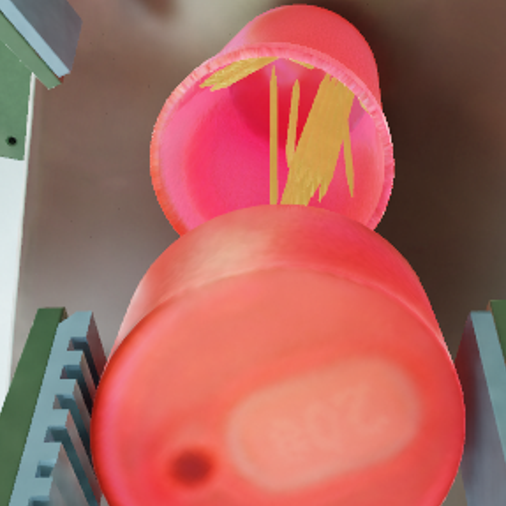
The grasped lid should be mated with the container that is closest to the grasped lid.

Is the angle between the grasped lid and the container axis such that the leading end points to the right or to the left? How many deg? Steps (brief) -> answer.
Leading end at (281, 351)
20 mm back along its center line: (281, 429)
If it were straight, that would be at (266, 436)
The difference has a component of 12.5 px to the right
At about 7.29 px/mm, that's 12.5 / 7.29 = 1.7 mm
Its rear end leans asin(1.7 / 20) = 5° that way, so its leading end points to the left
Answer: 5° left
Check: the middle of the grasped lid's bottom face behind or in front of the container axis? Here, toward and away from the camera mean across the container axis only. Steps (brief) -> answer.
Leading end at (281, 351), container at (271, 169)
Gap along the axis ≈ 28.8 mm
Pushed straight on, it lands at (295, 268)
Its miss has a component of 91.1 px away from the viewer
Scale that way ≈ 4.62 px/mm
Offset = 91.1 / 4.62 = 19.7 mm
Answer: behind
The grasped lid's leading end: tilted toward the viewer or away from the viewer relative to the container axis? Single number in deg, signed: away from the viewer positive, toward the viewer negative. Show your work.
Leading end at (281, 351)
20 mm back along its center line: (281, 429)
If it were straight, that would be at (266, 436)
The difference has a component of 9.7 px toward the viewer
At about 6.08 px/mm, that's 9.7 / 6.08 = 1.6 mm
Its rear end leans asin(1.6 / 20) = 5° that way, so its leading end points away from the viewer
Answer: 5
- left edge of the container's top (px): (149, 140)
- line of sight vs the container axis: 21°
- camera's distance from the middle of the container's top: 13.9 cm
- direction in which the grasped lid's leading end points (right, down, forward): [-0.07, -0.23, 0.97]
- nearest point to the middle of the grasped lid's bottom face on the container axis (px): (249, 232)
